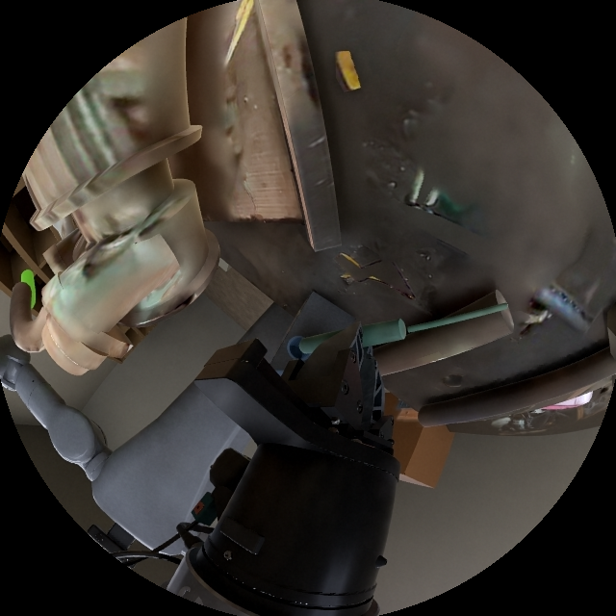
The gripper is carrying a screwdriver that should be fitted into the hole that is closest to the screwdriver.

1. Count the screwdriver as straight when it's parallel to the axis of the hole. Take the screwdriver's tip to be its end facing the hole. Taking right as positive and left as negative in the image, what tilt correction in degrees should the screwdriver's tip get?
30°
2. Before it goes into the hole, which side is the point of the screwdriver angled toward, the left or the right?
It's angled toward the left.
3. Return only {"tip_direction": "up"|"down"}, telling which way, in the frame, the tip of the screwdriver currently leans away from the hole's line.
{"tip_direction": "up"}
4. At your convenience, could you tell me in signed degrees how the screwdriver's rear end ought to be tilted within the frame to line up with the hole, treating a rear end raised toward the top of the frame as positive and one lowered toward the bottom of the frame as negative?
+4°
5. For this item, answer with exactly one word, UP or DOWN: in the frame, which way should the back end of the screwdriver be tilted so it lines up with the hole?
UP
